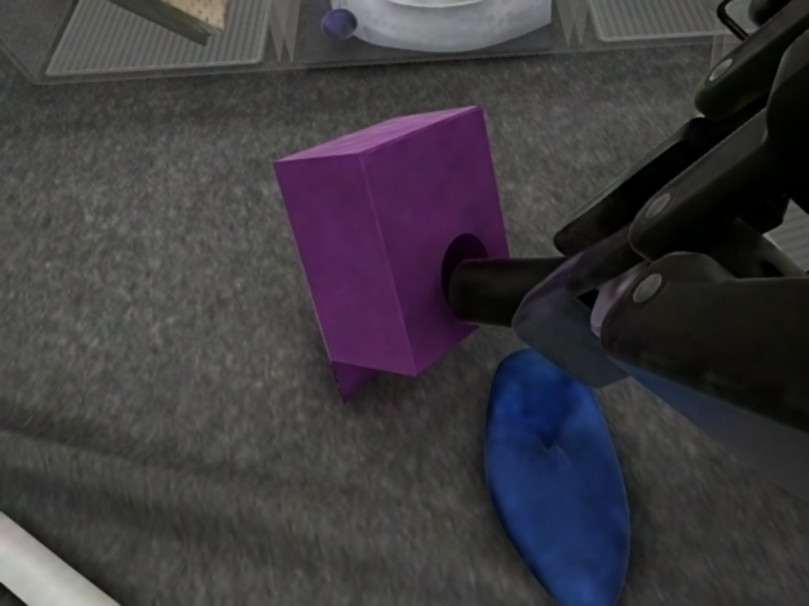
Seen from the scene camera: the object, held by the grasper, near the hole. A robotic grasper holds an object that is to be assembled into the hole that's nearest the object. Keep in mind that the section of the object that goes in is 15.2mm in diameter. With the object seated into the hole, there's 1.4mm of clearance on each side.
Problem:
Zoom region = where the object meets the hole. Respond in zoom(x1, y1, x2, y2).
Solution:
zoom(330, 240, 550, 460)
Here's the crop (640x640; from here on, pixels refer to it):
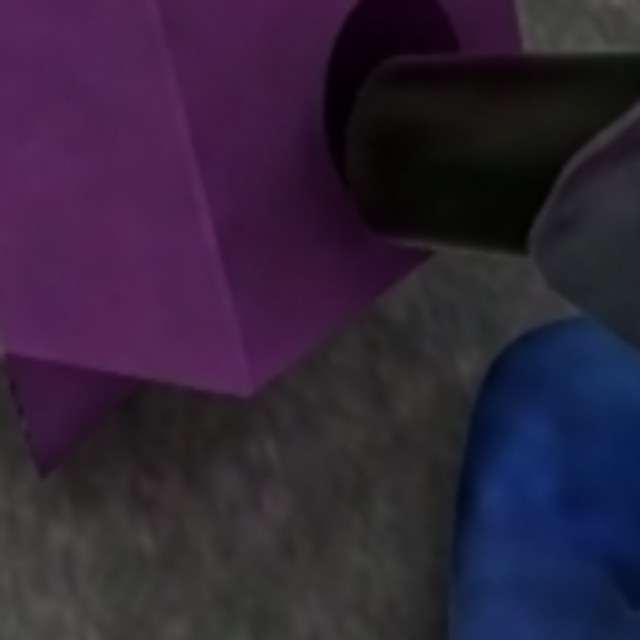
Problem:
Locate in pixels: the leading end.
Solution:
(396, 149)
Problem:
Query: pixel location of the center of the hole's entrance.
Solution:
(397, 97)
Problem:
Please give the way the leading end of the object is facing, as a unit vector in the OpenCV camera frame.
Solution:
[-0.78, -0.05, 0.62]
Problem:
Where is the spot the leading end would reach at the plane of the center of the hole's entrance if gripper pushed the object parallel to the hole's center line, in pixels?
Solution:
(373, 147)
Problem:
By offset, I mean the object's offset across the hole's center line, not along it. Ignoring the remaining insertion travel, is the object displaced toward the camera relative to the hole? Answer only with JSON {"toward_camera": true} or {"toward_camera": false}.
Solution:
{"toward_camera": true}
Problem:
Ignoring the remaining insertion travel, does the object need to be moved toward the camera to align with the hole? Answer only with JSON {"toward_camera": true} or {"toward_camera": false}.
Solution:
{"toward_camera": false}
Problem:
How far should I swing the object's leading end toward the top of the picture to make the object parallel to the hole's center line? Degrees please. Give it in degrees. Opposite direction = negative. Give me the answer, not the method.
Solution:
+1
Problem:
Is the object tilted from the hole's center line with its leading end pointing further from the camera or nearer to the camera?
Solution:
nearer
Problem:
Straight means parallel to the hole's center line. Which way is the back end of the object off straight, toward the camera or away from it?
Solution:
Away from the camera, by 4°.
